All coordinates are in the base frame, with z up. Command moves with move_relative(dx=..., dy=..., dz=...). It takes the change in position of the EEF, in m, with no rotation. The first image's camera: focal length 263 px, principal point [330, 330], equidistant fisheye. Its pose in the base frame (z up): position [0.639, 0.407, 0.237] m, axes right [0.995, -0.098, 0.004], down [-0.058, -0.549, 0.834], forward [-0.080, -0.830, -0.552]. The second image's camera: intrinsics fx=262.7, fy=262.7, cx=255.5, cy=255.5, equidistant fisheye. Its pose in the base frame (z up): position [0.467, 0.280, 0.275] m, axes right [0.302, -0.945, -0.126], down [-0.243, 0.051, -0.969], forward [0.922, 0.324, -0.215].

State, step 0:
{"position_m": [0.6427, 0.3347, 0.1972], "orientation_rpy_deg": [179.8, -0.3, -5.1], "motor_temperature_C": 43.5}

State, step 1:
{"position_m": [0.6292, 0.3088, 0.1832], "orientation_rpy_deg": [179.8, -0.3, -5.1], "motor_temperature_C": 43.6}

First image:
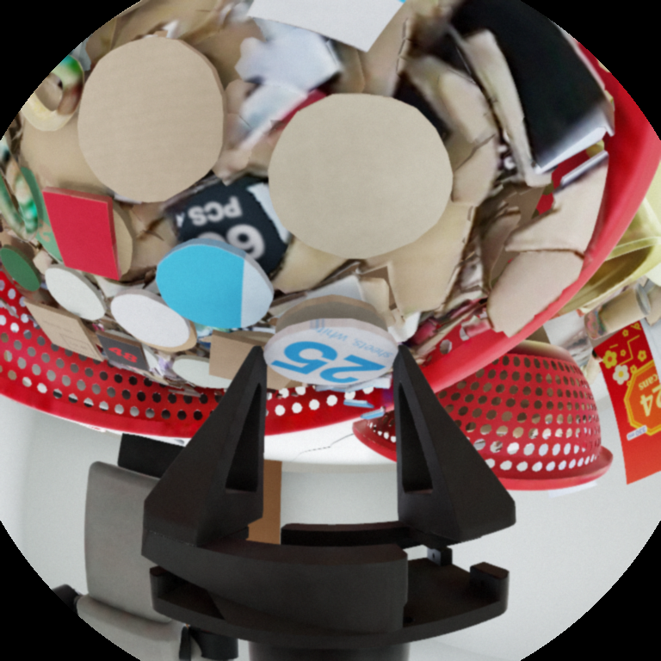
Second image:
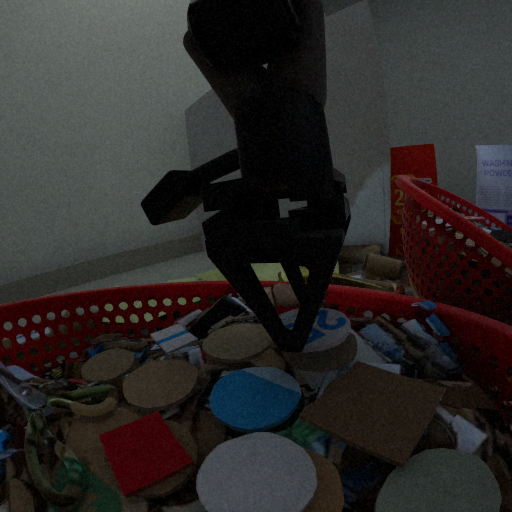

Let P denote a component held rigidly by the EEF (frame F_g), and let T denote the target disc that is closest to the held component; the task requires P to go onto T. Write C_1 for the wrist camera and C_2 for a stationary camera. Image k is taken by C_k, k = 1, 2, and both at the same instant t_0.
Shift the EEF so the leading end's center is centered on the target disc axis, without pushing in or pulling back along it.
move_relative(dx=-0.0004, dy=-0.0067, dz=0.0000)

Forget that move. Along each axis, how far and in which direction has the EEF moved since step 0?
[-0.0135, -0.0259, -0.0140]

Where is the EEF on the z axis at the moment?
0.1832 m
